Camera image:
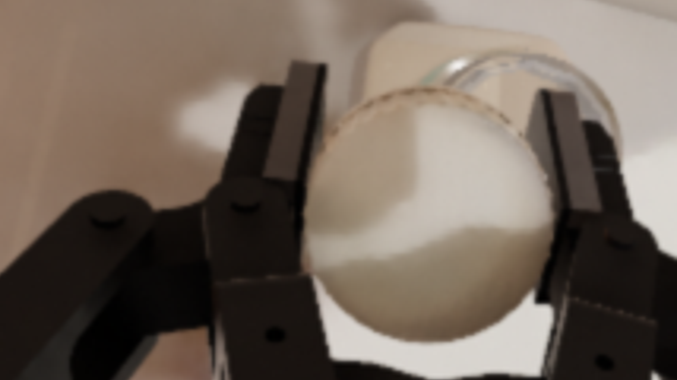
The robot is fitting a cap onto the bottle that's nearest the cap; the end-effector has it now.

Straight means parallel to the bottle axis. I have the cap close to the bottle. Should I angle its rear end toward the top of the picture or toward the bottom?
Top
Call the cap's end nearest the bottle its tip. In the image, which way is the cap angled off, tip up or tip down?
Tip up
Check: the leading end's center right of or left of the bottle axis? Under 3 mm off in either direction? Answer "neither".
left
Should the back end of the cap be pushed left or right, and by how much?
Right, 3°
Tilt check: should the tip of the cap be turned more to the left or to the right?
left
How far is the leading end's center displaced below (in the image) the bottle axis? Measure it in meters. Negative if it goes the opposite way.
0.0071
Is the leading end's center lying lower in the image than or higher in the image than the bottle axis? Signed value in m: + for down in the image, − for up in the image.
0.0071
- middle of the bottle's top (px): (526,153)
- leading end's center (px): (424,200)
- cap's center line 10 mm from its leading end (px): (427,213)
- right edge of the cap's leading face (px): (540,199)
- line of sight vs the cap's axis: 14°
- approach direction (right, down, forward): [-0.13, -0.08, 0.99]
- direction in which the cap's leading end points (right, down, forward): [-0.07, -0.18, 0.98]
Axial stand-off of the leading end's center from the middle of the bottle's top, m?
Hard to tell from nearly end-on: about 0.0000 to 0.0170 m. A side view would settle it.
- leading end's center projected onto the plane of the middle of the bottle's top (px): (417,191)
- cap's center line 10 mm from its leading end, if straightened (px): (431,207)
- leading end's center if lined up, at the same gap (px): (541,158)
